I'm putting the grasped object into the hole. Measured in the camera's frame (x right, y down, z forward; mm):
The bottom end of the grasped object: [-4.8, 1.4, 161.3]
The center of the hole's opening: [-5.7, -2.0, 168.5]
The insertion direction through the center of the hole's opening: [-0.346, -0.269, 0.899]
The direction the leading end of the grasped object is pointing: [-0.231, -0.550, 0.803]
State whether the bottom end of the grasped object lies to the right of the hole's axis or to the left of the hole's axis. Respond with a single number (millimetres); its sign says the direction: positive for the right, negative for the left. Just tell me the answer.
-2
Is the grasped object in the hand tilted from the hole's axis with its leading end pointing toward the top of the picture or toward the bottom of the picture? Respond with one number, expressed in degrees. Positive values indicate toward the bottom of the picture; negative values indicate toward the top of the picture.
-17
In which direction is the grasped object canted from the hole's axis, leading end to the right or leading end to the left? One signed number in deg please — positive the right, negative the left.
6
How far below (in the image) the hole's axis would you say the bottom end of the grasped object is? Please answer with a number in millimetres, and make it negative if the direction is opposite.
1
